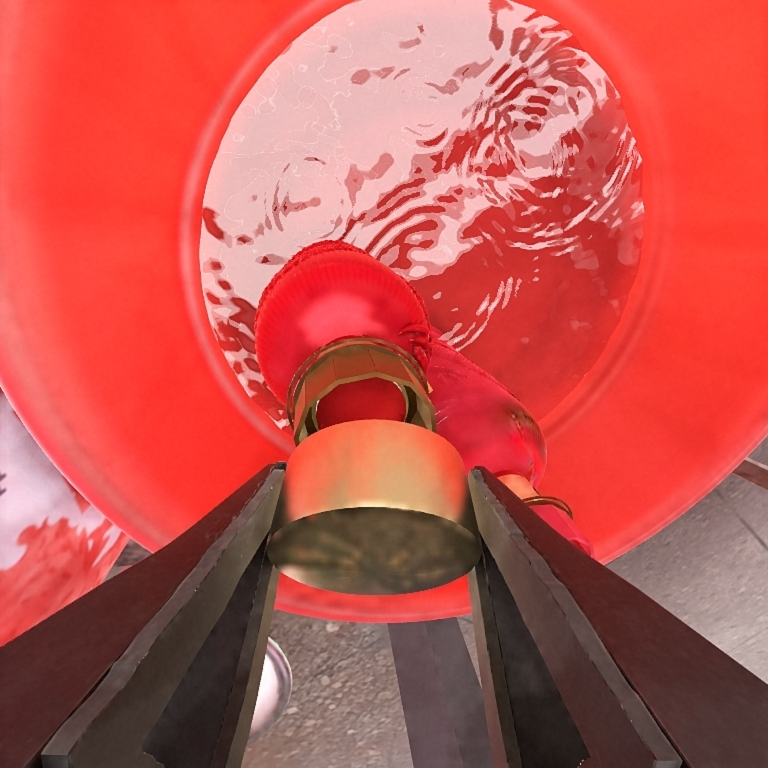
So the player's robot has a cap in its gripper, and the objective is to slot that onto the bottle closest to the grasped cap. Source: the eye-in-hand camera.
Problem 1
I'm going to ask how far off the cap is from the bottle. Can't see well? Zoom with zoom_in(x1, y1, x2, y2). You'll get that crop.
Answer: zoom_in(170, 280, 540, 650)
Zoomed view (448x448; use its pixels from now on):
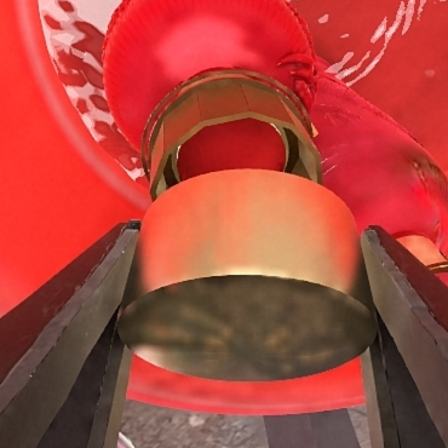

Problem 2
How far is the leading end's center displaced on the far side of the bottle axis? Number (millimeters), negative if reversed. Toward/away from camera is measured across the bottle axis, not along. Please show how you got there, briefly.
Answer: Leading end at (249, 237), bottle at (240, 192)
Gap along the axis ≈ 10.3 mm
Pushed straight on, it lands at (242, 209)
Its miss has a component of 17.9 px to the far side
Scale that way ≈ 3.35 px/mm
Offset = 17.9 / 3.35 = 5.3 mm
Final answer: 5.3

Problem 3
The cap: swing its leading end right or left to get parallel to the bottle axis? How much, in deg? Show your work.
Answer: Leading end at (249, 237)
20 mm back along its center line: (247, 328)
If it were straight, that would be at (266, 309)
The difference has a component of 23.5 px left
At about 5.35 px/mm, that's 23.5 / 5.35 = 4.4 mm
Its tail end leans asin(4.4 / 20) = 13° that way, so its leading end points right
Final answer: 13 deg left

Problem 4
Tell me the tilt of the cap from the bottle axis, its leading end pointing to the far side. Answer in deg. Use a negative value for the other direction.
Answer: -15

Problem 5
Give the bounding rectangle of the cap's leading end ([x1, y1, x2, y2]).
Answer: [142, 167, 356, 288]

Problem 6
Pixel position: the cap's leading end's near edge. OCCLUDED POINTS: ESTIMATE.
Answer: (225, 168)

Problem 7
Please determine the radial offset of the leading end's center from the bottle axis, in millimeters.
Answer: 5.4
